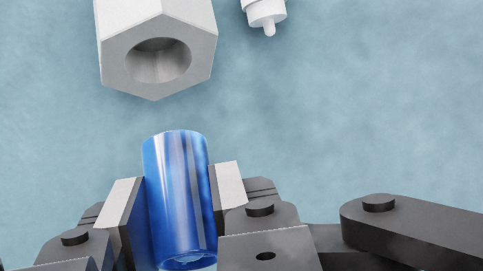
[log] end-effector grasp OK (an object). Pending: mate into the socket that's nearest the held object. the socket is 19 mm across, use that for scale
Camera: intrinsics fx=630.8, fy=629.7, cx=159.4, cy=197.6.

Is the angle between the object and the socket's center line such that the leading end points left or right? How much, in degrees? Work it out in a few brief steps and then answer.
Leading end at (173, 145)
30 mm back along its center line: (189, 261)
If it were straight, that would be at (191, 256)
The difference has a component of 3.5 px left
At about 4.43 px/mm, that's 3.5 / 4.43 = 0.8 mm
Its rear end leans asin(0.8 / 30) = 2° that way, so its leading end points right
Answer: right, 2°
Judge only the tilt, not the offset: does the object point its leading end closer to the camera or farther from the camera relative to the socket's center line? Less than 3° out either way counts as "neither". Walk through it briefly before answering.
If it were straight, the object would be seen about 57° from end-on
It's seen about 64° from end-on
Its rear end leans 64 - 57 = 7° farther from the camera, so its leading end points closer to the camera
Answer: closer
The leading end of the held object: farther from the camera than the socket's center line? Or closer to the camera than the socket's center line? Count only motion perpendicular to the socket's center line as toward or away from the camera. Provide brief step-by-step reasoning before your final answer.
Leading end at (173, 145), socket at (158, 61)
Gap along the axis ≈ 31.4 mm
Pushed straight in, it lands at (157, 48)
Its miss has a component of 12.3 px closer to the camera
Scale that way ≈ 2.47 px/mm
Offset = 12.3 / 2.47 = 5.0 mm
Answer: closer
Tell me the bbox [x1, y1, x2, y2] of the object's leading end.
[140, 129, 206, 159]
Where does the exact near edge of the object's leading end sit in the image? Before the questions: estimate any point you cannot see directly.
(171, 129)
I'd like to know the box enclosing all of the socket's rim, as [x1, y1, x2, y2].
[124, 37, 192, 83]
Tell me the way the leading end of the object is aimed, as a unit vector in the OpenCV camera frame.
[-0.11, -0.92, 0.37]
